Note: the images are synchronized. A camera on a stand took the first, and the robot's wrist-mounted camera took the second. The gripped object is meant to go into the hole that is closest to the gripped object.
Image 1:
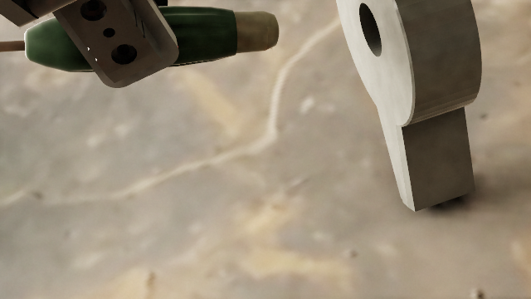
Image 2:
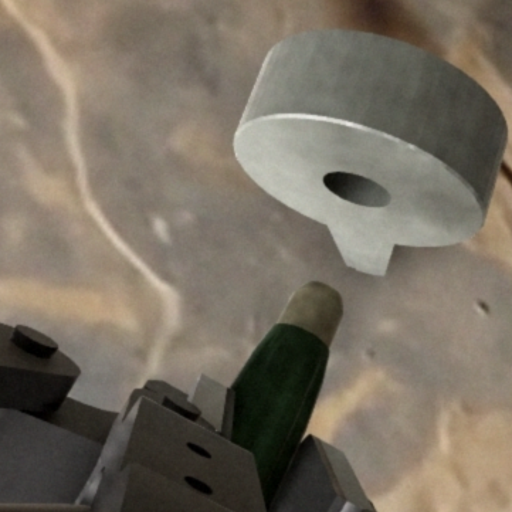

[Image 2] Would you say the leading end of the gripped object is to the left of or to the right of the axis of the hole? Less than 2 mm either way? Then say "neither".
neither
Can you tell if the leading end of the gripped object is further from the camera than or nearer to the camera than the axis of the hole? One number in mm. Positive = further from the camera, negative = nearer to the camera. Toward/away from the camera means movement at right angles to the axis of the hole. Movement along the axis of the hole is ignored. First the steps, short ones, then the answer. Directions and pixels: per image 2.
Image 2: leading end at (325, 289), hole at (357, 190)
Image 1: leading end at (278, 29), hole at (370, 30)
Let g be the gap along the axis, d the offset away from image 2's camera, and s the offset to the right in image 2
s ≈ 0.4 mm
In image 2 it looks 20.8 mm out along the axis: 0.92 g + 0.39 d = 20.8
In image 1 it looks -7.7 mm across the axis (down is positive): 0.87 d + 0.5 s = -7.7
Solving: g = 26.5 mm, d = -9.1 mm
Final answer: -9.1
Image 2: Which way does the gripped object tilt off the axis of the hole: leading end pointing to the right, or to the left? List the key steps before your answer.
Leading end at (325, 289)
30 mm back along its center line: (260, 421)
If it were straight, that would be at (276, 434)
The difference has a component of 18.5 px to the left
At about 5.4 px/mm, that's 18.5 / 5.4 = 3.4 mm
Its tail end leans asin(3.4 / 30) = 7° that way, so its leading end points to the right
Final answer: Right
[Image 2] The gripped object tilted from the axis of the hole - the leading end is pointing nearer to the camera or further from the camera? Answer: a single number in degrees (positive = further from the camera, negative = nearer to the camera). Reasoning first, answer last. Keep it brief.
If it were straight, the gripped object would be seen about 75° from end-on
It's seen about 63° from end-on
Its tail end leans 75 - 63 = 12° nearer to the camera, so its leading end points further from the camera
Final answer: 12
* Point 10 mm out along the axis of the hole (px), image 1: (337, 40)
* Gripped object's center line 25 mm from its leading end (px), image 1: (187, 35)
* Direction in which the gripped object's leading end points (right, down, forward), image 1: [0.98, -0.08, 0.19]
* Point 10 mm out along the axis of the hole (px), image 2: (343, 230)
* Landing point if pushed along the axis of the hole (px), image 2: (364, 174)
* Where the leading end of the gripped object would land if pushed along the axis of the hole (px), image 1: (366, 1)
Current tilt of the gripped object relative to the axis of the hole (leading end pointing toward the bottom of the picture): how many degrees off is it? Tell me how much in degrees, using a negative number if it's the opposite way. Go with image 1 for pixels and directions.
14
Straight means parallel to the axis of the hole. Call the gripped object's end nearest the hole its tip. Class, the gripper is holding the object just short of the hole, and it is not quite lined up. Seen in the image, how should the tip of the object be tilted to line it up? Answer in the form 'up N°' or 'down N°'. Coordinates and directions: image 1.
up 14°
